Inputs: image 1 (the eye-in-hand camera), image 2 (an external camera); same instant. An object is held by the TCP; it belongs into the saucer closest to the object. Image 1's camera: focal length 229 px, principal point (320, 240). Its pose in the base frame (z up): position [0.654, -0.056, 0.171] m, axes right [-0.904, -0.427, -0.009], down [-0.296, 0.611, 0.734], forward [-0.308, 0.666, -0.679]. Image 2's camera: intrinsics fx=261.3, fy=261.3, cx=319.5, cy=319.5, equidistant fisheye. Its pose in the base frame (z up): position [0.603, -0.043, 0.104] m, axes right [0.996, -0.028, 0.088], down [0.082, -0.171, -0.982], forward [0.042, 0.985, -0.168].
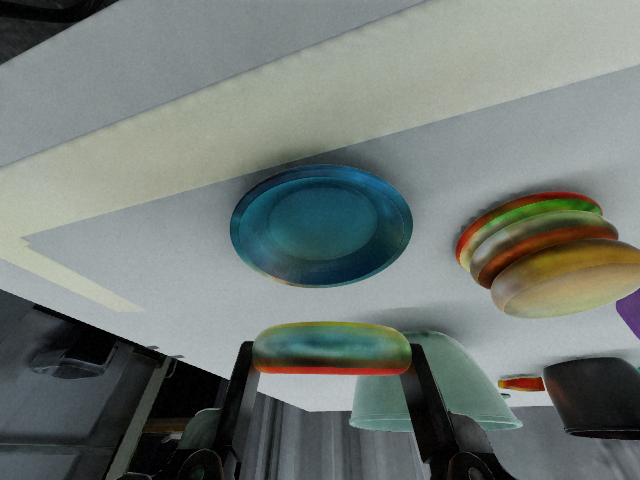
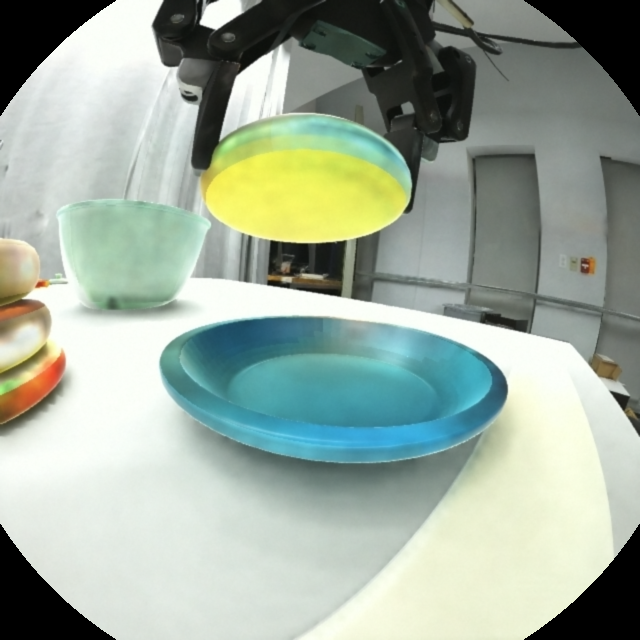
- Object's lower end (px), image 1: (330, 330)
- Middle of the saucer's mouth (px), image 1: (320, 243)
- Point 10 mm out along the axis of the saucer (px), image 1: (320, 257)
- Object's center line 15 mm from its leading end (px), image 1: (330, 363)
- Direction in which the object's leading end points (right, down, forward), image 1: [0.02, -0.87, 0.48]
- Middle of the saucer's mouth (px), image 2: (343, 345)
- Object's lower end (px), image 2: (307, 215)
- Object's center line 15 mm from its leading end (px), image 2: (307, 180)
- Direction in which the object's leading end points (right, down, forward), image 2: [0.02, 1.00, -0.05]
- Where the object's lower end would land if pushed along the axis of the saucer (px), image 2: (297, 328)
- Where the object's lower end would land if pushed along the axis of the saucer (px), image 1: (329, 266)
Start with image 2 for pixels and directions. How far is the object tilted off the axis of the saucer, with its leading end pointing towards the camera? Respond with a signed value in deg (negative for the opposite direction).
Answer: 12.5
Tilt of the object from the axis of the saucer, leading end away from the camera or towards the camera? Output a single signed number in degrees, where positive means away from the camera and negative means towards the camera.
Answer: -12.5
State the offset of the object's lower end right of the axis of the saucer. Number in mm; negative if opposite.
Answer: -15.2
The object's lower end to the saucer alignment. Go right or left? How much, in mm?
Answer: Right, 15.2 mm
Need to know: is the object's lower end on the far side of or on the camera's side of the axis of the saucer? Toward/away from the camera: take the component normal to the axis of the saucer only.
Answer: Far side
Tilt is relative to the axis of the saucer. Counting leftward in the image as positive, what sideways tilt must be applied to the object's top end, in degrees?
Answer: -6.0°
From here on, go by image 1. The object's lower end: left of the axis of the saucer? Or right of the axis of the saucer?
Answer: Right
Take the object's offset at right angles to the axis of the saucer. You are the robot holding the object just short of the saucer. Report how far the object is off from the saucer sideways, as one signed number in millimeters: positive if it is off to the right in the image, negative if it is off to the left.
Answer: +5.1 mm
